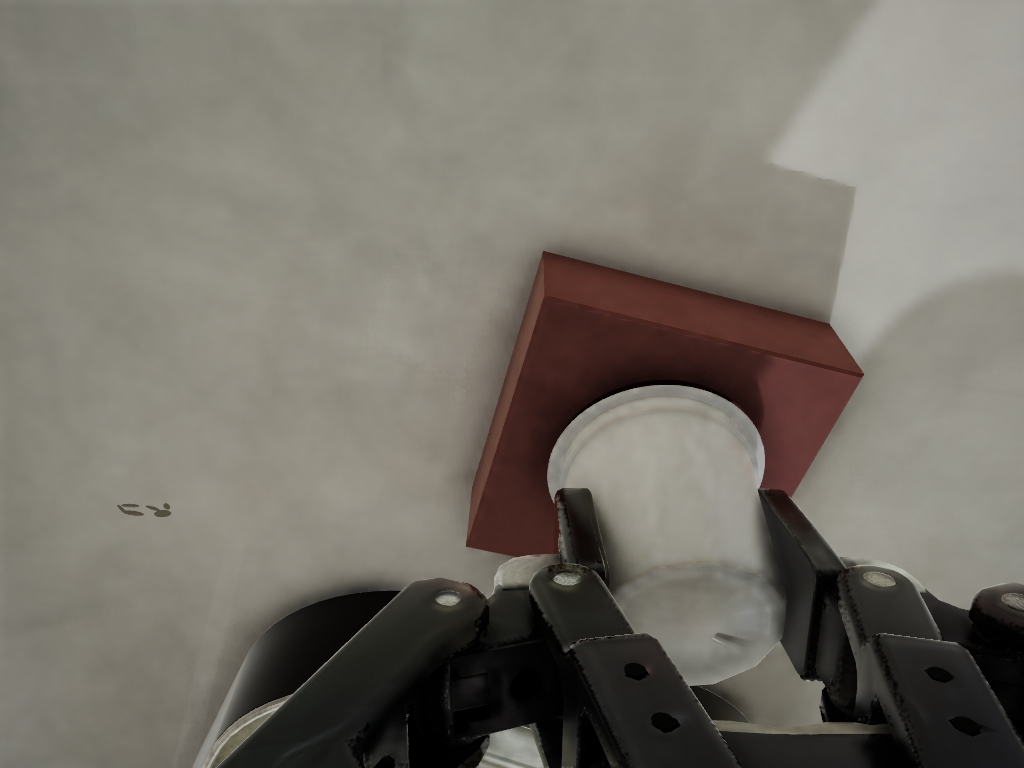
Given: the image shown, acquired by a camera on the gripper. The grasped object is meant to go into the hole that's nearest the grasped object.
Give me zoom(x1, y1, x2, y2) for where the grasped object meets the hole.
zoom(460, 268, 960, 768)
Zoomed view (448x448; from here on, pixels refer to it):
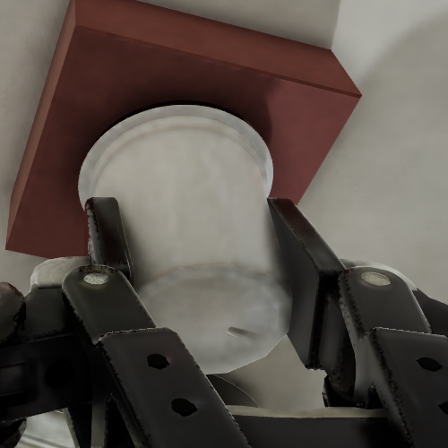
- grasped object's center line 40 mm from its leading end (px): (200, 301)
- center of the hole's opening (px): (175, 179)
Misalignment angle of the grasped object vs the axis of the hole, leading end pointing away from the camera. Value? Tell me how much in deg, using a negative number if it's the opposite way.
-2
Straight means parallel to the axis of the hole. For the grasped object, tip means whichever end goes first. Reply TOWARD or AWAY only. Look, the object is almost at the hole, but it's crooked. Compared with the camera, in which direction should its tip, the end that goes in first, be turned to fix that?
AWAY
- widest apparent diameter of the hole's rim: 190 px
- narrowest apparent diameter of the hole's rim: 147 px
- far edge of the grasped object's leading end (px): (188, 248)
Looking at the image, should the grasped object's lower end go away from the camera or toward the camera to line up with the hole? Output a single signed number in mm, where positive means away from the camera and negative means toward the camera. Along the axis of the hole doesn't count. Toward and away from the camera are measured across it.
4
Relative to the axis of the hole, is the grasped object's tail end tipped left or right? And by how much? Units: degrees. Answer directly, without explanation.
0°
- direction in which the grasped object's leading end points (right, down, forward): [0.01, -0.56, 0.83]
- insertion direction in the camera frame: [0.02, -0.53, 0.85]
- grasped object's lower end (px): (174, 181)
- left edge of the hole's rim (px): (83, 197)
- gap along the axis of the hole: 6 mm
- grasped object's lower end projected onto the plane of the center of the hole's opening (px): (171, 168)
